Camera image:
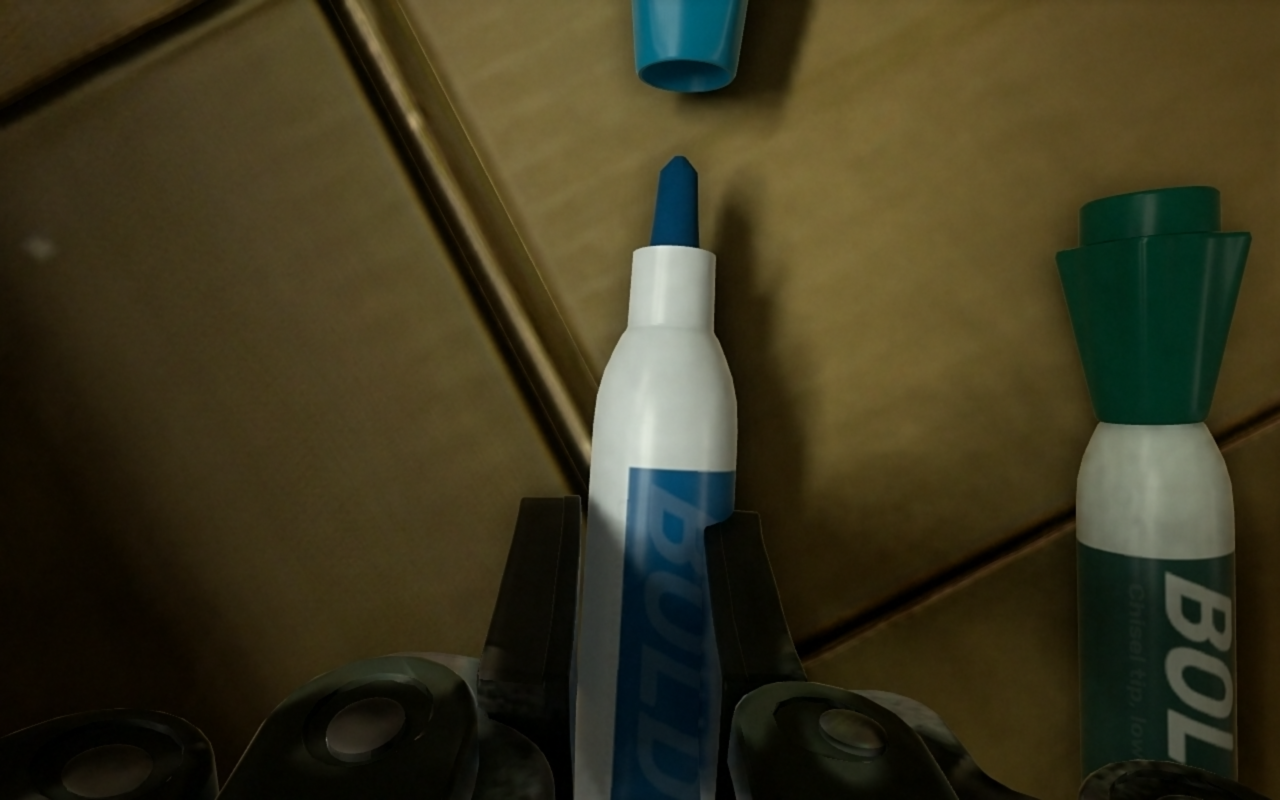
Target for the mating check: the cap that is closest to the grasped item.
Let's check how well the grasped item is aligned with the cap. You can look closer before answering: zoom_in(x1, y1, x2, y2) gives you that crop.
zoom_in(400, 0, 870, 470)
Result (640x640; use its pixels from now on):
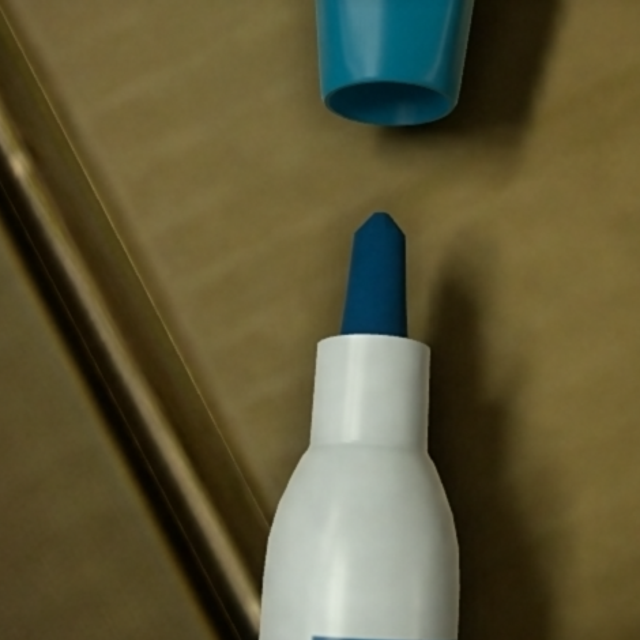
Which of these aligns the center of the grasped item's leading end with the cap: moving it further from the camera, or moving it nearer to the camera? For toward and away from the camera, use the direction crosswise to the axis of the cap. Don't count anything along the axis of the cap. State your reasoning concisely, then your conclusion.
Leading end at (380, 215), cap at (389, 104)
Gap along the axis ≈ 10.4 mm
Pushed straight in, it lands at (386, 95)
Its miss has a component of 9.0 px nearer to the camera
Scale that way ≈ 3.89 px/mm
Offset = 9.0 / 3.89 = 2.3 mm
Answer: further
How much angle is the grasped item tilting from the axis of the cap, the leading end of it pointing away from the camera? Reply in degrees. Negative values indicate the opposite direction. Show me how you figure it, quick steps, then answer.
Leading end at (380, 215)
30 mm back along its center line: (362, 549)
If it were straight, that would be at (364, 548)
The difference has a component of 2.6 px nearer to the camera
At about 0.82 px/mm, that's 2.6 / 0.82 = 3.2 mm
Its tail end leans asin(3.2 / 30) = 6° that way, so its leading end points further from the camera
Answer: 6
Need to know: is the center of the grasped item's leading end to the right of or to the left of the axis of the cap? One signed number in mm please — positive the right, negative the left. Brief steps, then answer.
Leading end at (380, 215), cap at (389, 104)
Gap along the axis ≈ 10.4 mm
Pushed straight in, it lands at (386, 95)
Its miss has a component of 2.8 px to the left
Scale that way ≈ 11.13 px/mm
Offset = 2.8 / 11.13 = 0.3 mm
Answer: -0.3
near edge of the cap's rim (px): (390, 82)
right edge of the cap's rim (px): (449, 106)
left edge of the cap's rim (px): (328, 102)
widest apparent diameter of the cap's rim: 120 px
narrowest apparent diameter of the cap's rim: 41 px
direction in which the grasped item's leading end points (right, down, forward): [0.05, -1.00, 0.03]
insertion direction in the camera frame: [0.05, -1.00, -0.07]
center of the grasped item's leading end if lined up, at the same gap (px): (383, 221)
